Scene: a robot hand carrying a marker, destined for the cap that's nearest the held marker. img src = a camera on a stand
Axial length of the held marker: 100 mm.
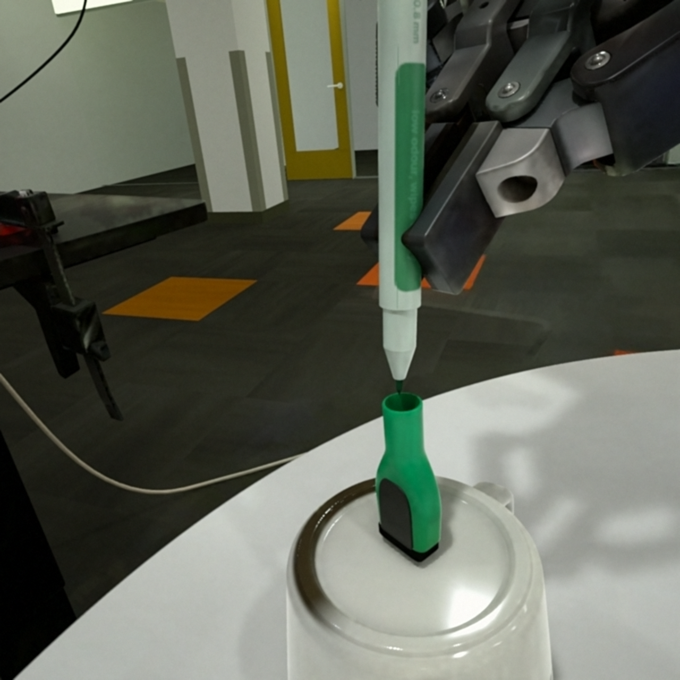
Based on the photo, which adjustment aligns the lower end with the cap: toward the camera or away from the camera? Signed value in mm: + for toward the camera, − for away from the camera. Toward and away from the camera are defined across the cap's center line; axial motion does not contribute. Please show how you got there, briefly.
Lower end at (399, 395), cap at (402, 402)
Gap along the axis ≈ 1.9 mm
Pushed straight in, it lands at (399, 401)
Its miss has a component of 1.0 px away from the camera
Scale that way ≈ 1.94 px/mm
Offset = 1.0 / 1.94 = 0.5 mm
Answer: 0.5
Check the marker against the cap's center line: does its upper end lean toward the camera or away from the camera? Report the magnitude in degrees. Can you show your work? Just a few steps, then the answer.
If it were straight, the marker would be seen about 60° from end-on
It's seen about 64° from end-on
Its upper end leans 64 - 60 = 4° away from the camera, so its lower end points toward the camera
Answer: Away, 4°
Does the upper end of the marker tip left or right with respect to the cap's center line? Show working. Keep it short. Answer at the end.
Lower end at (399, 395)
50 mm back along its center line: (400, 202)
If it were straight, that would be at (388, 205)
The difference has a component of 12.3 px right
At about 4.35 px/mm, that's 12.3 / 4.35 = 2.8 mm
Its upper end leans asin(2.8 / 50) = 3° that way, so its lower end points left
Answer: Right
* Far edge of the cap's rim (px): (401, 393)
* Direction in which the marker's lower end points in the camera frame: [0.03, 0.94, 0.34]
